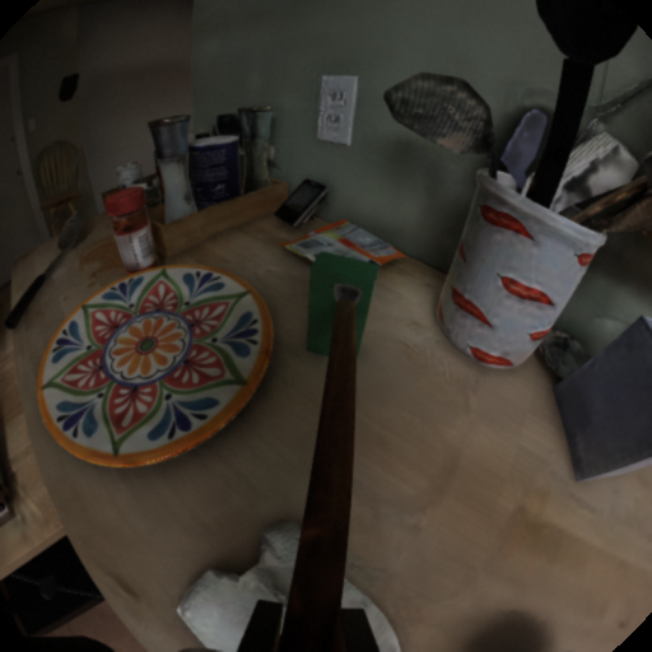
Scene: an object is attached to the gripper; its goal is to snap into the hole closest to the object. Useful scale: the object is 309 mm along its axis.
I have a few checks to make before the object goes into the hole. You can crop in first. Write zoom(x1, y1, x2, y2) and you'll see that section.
zoom(290, 260, 420, 390)
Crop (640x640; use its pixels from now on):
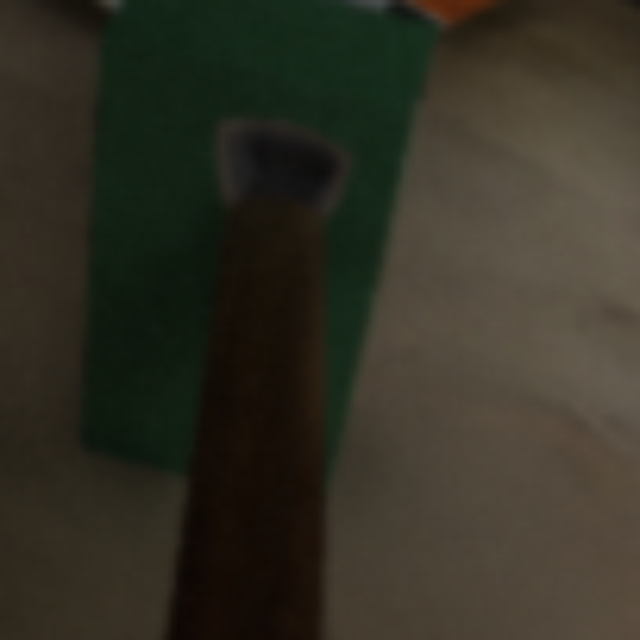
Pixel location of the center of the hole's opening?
[280, 173]
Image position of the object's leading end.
[272, 232]
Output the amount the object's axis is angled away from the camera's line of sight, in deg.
29 deg
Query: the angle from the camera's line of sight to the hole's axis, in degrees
38 deg
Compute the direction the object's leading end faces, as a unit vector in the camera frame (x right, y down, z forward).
[0.09, -0.53, 0.84]
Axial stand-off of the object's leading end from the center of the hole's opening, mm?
11.9 mm
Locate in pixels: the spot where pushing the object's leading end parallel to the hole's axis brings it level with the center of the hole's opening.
[290, 187]
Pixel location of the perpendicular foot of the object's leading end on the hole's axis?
[261, 217]
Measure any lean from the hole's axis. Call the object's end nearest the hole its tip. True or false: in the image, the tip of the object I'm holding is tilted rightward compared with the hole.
False
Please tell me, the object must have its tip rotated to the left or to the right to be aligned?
To the right.
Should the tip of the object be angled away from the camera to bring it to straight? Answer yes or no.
no
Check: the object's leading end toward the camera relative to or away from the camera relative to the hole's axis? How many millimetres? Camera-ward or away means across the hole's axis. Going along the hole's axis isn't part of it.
Away, 1.8 mm
